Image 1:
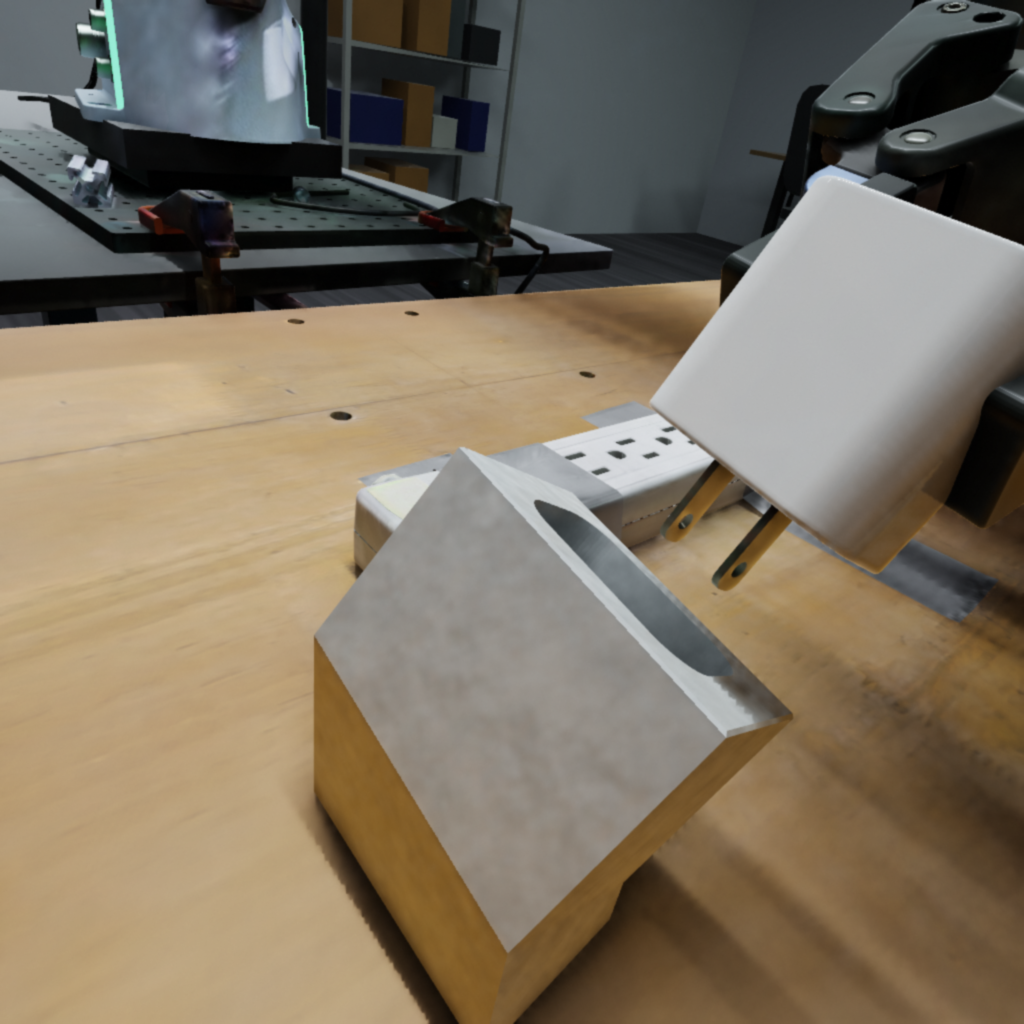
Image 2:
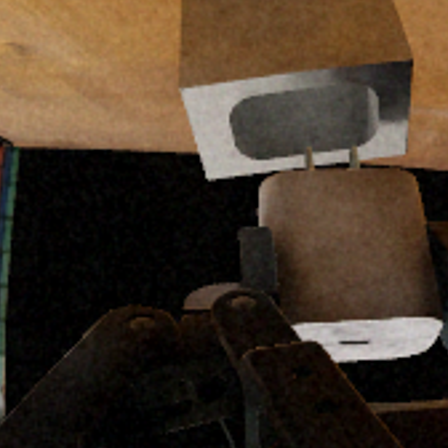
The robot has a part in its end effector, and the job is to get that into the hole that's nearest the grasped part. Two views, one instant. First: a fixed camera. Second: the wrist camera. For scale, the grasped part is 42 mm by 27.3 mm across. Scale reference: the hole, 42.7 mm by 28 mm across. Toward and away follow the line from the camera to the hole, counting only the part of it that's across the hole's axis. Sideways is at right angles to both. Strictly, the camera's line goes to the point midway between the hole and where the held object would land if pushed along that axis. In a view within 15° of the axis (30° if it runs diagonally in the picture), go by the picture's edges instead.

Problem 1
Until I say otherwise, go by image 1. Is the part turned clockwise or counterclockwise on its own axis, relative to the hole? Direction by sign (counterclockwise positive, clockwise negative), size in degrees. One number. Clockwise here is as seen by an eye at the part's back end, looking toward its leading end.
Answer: -8.2
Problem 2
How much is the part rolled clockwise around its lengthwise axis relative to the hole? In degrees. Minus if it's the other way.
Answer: 8.2
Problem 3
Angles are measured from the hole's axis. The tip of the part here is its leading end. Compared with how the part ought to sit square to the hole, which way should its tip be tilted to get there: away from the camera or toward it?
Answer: Toward it
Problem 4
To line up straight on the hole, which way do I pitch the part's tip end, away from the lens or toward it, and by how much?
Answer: Toward the lens, 2.7°
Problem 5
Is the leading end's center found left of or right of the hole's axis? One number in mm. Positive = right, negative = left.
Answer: 5
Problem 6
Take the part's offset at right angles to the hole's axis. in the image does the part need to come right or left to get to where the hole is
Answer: left
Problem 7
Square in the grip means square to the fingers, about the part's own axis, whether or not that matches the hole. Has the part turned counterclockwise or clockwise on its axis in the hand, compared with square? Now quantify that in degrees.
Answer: 0.0°
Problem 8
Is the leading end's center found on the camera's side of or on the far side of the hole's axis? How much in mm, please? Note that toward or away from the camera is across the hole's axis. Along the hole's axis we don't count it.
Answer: 3 mm to the camera's side
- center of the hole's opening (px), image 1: x=631, y=583
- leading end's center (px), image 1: x=692, y=562
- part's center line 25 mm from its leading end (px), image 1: x=793, y=440
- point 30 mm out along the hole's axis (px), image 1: x=751, y=450
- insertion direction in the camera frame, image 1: [-0.61, 0.75, 0.24]
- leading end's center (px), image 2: x=330, y=150
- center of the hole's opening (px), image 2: x=305, y=123
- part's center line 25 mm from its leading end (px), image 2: x=340, y=226
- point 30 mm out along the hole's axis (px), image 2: x=318, y=206
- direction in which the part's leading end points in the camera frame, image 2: [-0.05, -0.88, 0.47]
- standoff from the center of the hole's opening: 10 mm
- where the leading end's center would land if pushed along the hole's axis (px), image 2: x=325, y=124
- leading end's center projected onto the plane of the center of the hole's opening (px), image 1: x=651, y=606
